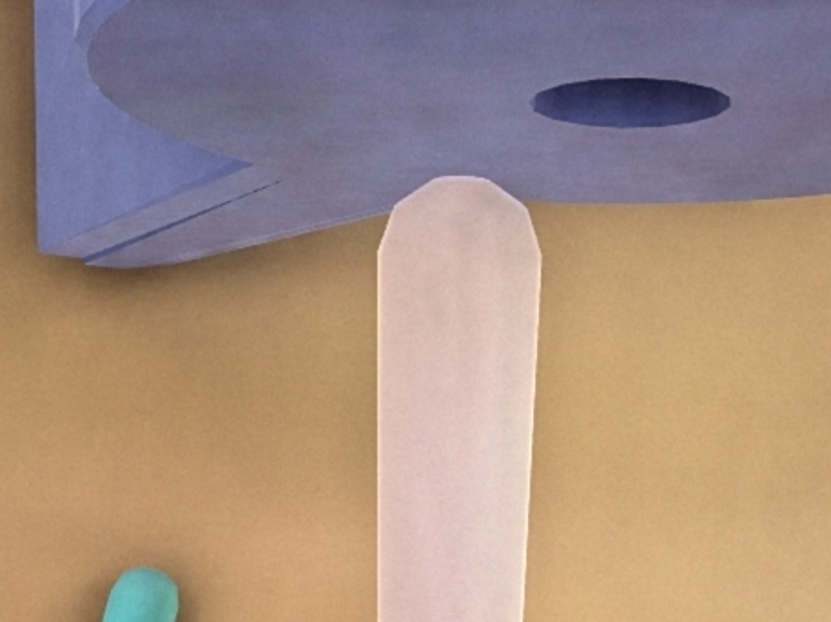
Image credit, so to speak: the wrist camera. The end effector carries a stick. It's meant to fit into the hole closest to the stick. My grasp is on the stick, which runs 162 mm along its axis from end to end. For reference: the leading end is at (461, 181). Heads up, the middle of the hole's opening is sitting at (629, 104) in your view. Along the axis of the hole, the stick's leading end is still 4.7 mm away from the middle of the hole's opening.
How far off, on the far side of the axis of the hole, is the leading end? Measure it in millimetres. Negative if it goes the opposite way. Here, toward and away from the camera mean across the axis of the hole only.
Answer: -5
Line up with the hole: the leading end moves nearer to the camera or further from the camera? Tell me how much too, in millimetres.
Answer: Further, 5 mm
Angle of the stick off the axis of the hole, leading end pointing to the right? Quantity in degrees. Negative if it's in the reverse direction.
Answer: 0.9
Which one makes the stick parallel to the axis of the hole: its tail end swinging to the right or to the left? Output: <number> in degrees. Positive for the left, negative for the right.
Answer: -0.9
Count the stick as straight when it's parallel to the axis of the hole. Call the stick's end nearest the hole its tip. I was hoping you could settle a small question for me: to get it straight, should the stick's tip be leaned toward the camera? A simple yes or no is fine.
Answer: No
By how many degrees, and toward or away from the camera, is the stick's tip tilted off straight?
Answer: 22.0 degrees, toward the camera.
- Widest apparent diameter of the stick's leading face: 139 px
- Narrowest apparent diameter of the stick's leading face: 28 px
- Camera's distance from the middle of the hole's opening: 8.0 cm
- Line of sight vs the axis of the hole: 76.4°
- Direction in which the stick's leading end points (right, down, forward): [0.02, -0.87, -0.50]
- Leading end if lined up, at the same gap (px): (626, 204)
